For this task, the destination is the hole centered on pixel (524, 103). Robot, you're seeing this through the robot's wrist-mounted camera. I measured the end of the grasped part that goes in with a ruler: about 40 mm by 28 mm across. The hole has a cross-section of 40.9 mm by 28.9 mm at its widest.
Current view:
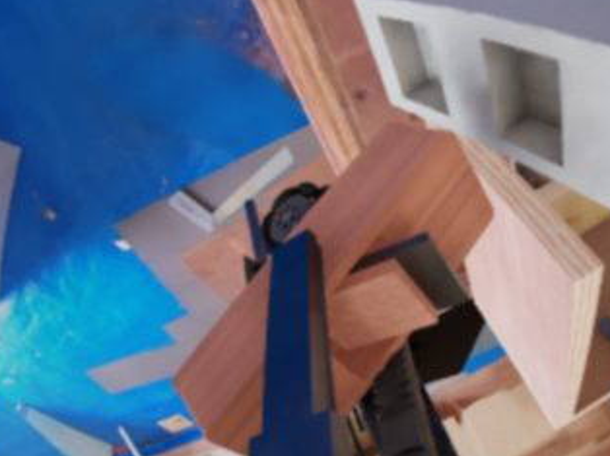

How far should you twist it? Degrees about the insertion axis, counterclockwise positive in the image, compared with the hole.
-9.9
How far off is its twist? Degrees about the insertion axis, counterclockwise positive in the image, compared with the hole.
+9.9
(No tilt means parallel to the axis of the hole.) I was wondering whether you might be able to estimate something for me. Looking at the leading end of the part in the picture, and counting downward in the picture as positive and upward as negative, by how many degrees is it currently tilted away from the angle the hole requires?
-11.0°
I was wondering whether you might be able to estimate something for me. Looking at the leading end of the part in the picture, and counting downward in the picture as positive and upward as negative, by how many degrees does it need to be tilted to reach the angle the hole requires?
+11.0°
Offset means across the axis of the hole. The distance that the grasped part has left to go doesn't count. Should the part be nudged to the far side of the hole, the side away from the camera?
No
